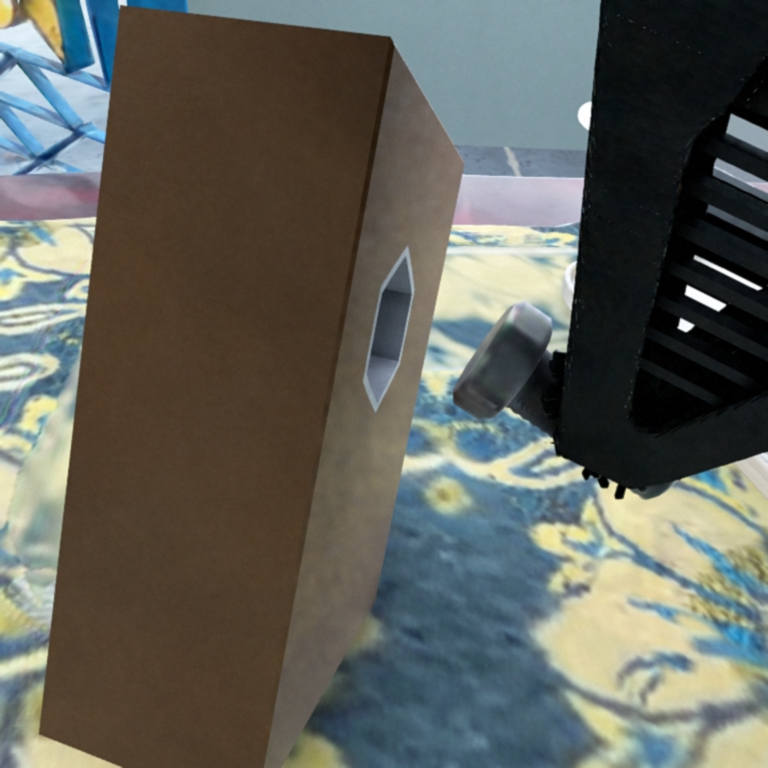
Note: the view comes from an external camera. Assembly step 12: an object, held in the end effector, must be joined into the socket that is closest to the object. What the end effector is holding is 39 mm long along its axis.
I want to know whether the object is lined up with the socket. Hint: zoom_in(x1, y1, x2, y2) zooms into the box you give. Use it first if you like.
zoom_in(320, 150, 630, 460)
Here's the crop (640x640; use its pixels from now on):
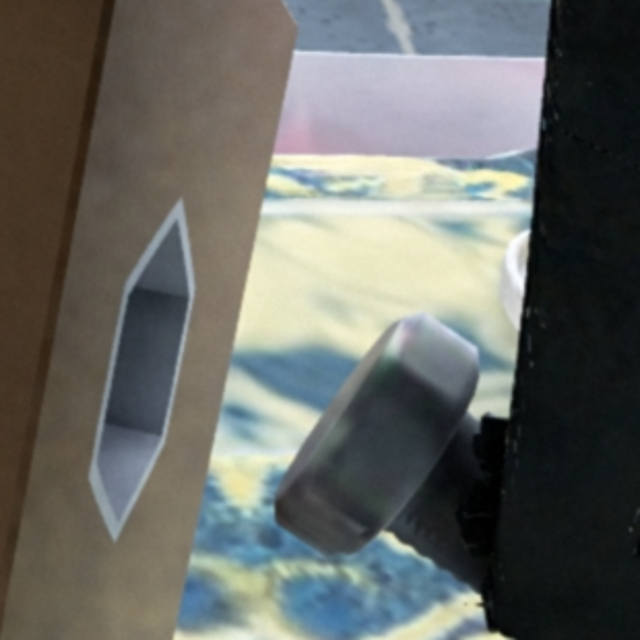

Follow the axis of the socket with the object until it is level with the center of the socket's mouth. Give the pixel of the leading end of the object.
x=143, y=369

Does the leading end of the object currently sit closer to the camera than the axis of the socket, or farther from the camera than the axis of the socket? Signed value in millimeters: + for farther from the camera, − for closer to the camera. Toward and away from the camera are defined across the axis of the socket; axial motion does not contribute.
-1.7

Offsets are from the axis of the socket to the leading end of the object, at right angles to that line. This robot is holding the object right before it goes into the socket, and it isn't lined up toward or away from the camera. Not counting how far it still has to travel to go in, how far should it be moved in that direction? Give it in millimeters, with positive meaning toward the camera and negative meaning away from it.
-1.7 mm

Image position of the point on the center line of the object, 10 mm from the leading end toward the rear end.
x=432, y=476

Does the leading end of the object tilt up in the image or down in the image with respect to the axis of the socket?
up

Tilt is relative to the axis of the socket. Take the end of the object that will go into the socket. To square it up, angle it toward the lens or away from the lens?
Away from the lens

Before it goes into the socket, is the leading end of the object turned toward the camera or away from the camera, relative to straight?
toward

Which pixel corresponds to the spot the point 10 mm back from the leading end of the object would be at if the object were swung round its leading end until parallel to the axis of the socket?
x=452, y=435

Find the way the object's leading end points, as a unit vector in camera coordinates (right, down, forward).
[-0.83, -0.56, 0.02]

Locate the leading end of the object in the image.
x=333, y=410

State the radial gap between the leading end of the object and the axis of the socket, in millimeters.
1.7
